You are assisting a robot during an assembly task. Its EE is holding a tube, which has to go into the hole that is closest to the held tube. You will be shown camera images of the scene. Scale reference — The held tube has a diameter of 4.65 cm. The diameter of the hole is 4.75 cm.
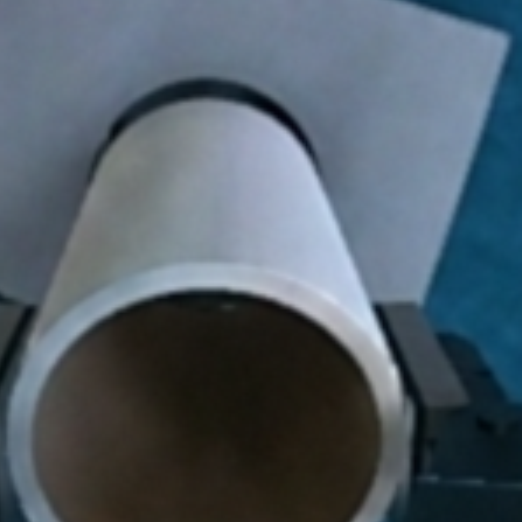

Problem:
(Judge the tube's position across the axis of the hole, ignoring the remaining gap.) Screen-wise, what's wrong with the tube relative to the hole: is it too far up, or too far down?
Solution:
It's too far down on the screen.

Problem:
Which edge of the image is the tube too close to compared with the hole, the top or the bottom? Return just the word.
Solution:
bottom

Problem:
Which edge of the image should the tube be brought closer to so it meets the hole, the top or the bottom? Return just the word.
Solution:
top

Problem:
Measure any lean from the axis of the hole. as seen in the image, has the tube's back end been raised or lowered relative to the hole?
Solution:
it's been lowered.
